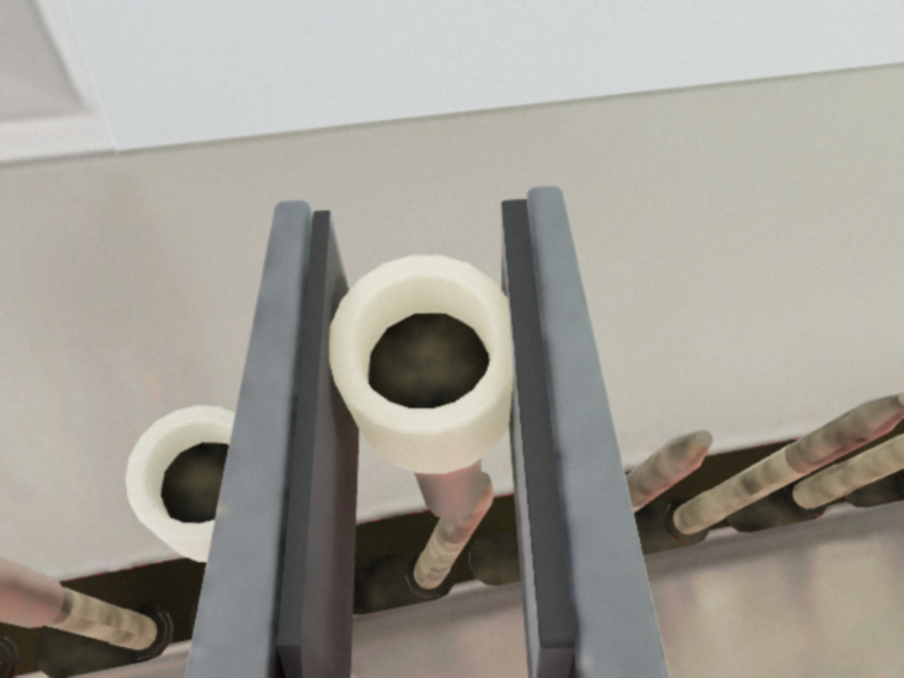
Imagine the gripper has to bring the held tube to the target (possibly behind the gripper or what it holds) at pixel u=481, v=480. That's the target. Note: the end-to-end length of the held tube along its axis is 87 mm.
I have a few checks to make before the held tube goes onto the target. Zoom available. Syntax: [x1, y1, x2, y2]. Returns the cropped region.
[390, 420, 540, 570]
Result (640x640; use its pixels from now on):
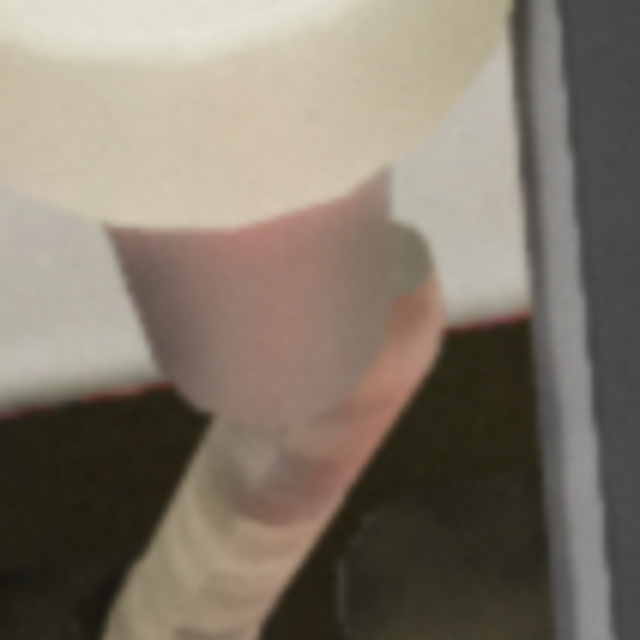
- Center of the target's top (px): (393, 258)
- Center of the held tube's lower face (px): (266, 301)
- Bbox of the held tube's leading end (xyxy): [139, 179, 392, 425]
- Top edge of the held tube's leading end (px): (265, 176)
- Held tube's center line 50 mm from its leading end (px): (213, 28)
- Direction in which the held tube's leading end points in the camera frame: [0.04, 0.36, 0.93]
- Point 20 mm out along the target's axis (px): (453, 155)
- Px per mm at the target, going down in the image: 19.7
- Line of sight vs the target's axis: 15 degrees
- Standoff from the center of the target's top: 4.9 mm
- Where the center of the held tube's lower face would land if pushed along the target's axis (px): (255, 323)

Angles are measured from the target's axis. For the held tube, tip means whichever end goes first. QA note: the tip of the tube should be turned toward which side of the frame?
Left

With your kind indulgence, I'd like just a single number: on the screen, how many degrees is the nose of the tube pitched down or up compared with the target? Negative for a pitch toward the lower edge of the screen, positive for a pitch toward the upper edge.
+2°

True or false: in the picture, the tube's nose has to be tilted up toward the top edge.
False

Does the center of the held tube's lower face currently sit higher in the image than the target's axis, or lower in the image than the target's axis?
Lower

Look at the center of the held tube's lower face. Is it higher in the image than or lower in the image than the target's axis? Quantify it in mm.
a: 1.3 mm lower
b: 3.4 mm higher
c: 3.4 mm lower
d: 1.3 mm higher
c
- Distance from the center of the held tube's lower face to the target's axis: 7.6 mm
